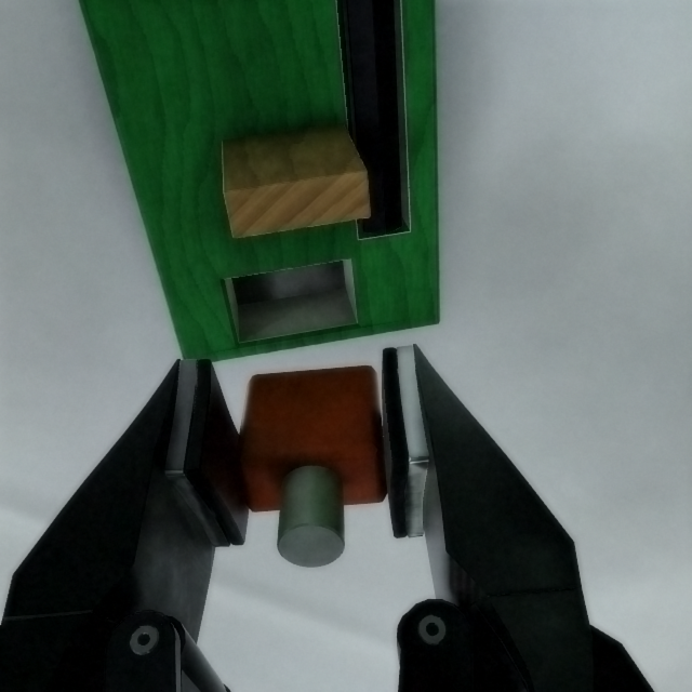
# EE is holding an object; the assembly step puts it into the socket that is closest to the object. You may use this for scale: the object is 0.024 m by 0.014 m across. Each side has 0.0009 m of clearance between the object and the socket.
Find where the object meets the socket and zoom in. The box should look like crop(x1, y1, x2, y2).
crop(30, 190, 460, 620)
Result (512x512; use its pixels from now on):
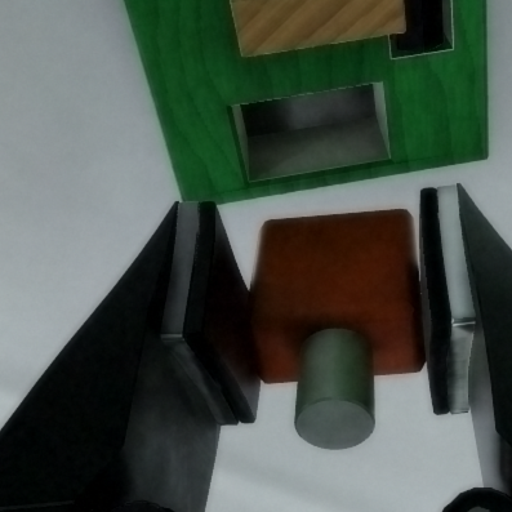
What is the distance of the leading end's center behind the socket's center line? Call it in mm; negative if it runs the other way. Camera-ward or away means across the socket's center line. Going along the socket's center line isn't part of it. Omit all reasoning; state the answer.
7
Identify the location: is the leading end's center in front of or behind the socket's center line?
Behind
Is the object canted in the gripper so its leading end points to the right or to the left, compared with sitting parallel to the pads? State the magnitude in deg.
0°
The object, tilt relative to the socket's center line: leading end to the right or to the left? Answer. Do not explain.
Right
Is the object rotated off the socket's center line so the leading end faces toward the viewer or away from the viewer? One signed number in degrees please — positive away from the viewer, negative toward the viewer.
1
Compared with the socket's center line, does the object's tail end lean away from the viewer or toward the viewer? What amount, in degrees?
1° toward
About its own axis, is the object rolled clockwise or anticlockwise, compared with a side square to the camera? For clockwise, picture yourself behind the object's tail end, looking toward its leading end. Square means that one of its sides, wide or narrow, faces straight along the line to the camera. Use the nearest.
Anticlockwise
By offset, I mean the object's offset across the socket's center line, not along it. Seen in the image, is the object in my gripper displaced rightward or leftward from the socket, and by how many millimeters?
Rightward, 1 mm
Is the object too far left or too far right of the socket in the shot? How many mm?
Right, 1 mm
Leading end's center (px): [340, 241]
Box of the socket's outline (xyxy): [229, 82, 392, 186]
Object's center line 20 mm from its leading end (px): [337, 332]
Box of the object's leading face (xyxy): [261, 202, 415, 277]
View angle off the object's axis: 39°
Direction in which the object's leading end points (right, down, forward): [-0.02, -0.57, 0.82]
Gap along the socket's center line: 21 mm
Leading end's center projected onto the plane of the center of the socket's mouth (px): [326, 168]
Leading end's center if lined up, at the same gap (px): [327, 206]
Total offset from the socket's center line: 7 mm
